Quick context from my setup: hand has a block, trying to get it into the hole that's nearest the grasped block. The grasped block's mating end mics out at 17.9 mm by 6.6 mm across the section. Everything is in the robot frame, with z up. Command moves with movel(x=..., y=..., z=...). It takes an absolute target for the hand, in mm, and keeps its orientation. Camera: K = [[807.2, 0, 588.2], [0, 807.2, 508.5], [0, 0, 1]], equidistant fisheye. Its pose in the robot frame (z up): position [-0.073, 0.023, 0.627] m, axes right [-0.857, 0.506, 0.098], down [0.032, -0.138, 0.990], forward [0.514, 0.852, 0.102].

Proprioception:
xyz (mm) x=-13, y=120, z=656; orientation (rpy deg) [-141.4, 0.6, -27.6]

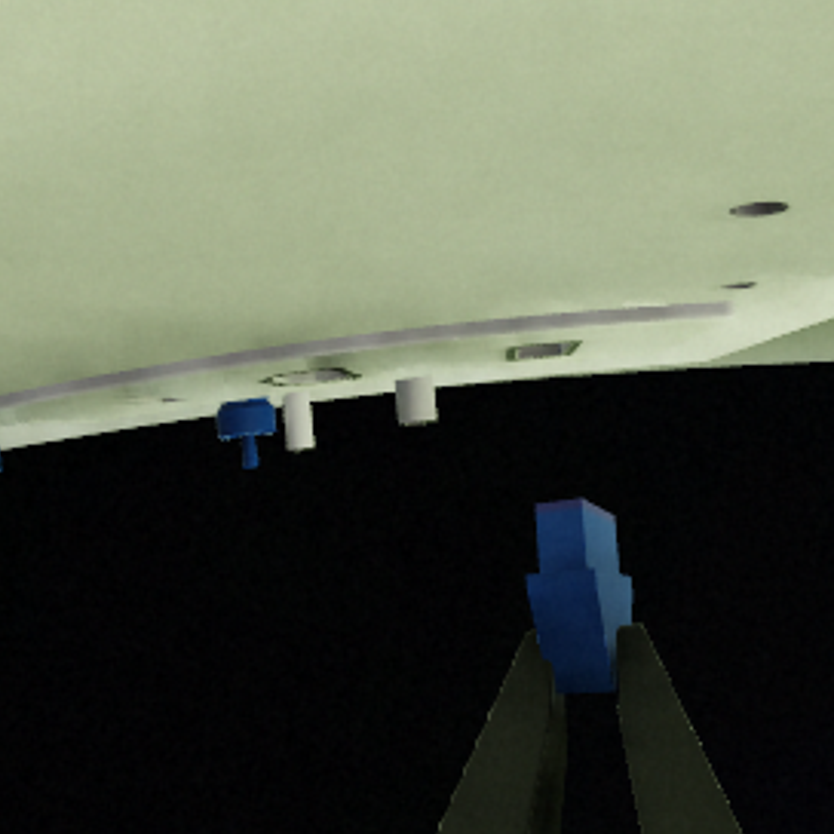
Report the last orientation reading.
[-141.4, 0.6, -27.6]
